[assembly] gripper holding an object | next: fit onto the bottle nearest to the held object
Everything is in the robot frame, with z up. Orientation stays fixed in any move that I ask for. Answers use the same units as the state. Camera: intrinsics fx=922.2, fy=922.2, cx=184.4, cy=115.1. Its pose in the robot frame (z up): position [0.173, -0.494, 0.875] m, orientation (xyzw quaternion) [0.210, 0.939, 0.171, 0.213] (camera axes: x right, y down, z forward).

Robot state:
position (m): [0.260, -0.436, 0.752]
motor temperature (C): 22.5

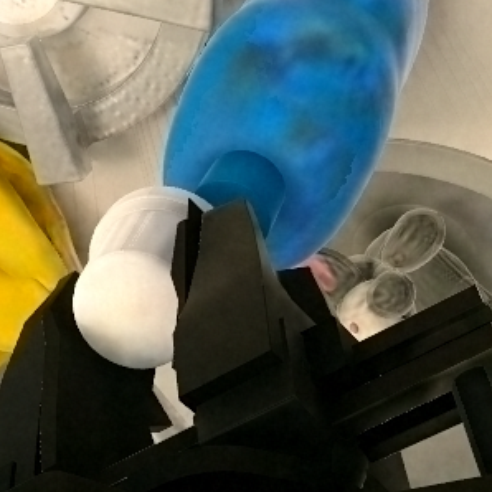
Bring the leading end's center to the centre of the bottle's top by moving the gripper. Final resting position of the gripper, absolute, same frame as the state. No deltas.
[0.251, -0.435, 0.743]
